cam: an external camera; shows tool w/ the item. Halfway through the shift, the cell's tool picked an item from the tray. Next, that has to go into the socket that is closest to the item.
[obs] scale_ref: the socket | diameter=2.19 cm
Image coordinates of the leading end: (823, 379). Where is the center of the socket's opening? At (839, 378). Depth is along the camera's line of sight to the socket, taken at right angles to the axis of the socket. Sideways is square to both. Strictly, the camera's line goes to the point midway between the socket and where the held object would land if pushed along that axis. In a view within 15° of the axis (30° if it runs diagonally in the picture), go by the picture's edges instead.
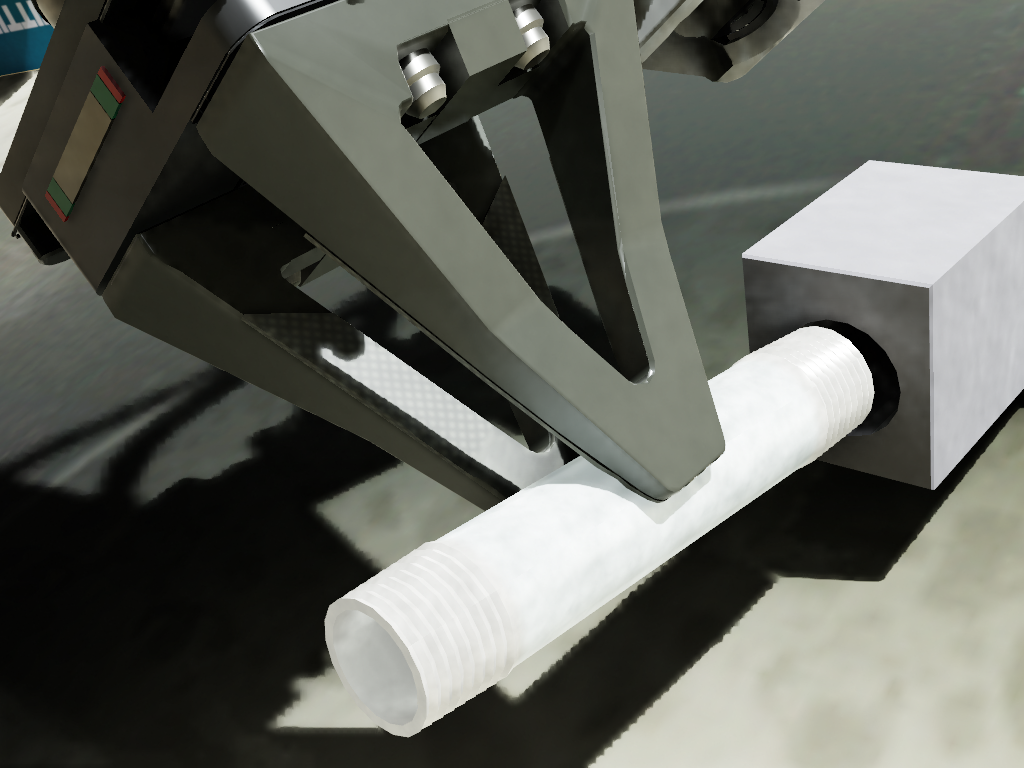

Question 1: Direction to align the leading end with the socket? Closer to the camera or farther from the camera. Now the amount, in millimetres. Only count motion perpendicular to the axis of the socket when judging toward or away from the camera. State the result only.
closer, 0.2 mm
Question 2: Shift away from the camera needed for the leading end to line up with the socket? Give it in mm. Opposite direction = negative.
-0.2
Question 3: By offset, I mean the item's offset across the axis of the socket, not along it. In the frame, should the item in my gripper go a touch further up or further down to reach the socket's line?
down
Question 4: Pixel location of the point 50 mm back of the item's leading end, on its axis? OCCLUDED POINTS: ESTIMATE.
(631, 502)
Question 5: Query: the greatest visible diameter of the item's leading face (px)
114 px
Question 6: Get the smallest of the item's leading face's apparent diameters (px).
87 px
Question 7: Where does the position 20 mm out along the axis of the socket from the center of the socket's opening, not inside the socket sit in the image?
(779, 434)
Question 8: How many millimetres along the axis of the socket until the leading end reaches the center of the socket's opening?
2.8 mm
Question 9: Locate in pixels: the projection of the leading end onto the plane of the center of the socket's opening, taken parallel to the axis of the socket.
(831, 372)
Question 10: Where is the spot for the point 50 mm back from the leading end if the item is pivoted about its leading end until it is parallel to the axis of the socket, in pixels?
(654, 534)
